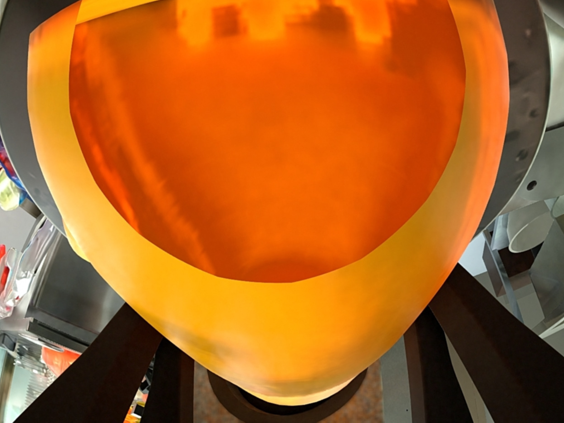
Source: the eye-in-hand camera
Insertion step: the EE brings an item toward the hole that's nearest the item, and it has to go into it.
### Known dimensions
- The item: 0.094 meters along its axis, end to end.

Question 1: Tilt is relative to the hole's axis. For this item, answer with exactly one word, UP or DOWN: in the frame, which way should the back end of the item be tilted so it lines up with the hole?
DOWN
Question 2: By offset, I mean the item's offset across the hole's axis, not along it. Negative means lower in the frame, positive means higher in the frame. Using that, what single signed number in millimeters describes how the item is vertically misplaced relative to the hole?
+0.8 mm
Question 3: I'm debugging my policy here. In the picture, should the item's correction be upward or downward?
Downward
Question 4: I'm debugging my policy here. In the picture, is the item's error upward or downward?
Upward
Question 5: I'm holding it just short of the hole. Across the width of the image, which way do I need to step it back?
To the left.
